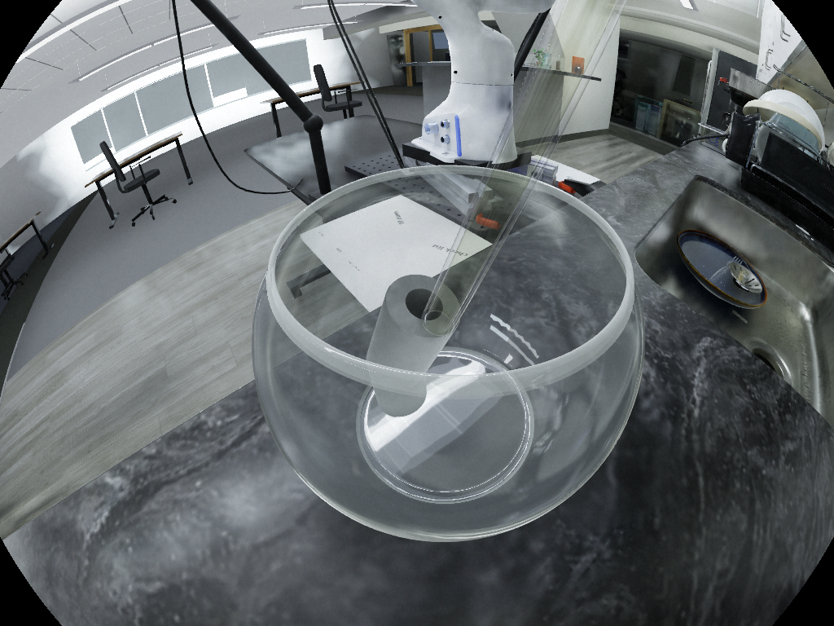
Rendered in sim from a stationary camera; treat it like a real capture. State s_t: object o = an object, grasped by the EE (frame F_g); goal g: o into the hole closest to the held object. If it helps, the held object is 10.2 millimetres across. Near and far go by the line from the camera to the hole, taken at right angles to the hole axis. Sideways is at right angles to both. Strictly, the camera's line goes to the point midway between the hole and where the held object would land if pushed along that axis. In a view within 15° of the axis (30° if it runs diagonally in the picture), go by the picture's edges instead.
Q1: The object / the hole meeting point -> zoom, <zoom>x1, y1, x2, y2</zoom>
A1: <zoom>380, 210, 560, 390</zoom>
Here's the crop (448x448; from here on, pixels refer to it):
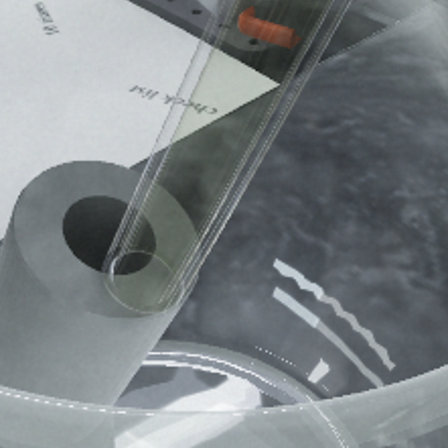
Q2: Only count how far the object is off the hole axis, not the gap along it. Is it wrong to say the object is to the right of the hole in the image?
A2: No
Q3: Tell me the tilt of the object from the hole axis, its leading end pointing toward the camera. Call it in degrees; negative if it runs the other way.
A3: 1
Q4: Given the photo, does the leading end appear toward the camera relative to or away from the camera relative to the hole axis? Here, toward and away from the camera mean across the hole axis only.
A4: Toward
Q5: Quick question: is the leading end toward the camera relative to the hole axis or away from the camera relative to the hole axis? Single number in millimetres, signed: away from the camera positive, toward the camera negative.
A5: -5
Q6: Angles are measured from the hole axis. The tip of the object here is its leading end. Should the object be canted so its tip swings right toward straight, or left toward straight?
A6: Left
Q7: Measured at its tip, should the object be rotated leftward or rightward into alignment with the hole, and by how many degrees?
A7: Leftward, 2°
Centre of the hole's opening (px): (109, 234)
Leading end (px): (142, 279)
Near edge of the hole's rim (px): (90, 267)
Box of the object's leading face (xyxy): [101, 245, 183, 315]
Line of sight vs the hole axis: 41 degrees
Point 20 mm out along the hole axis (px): (163, 122)
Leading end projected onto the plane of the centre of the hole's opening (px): (139, 284)
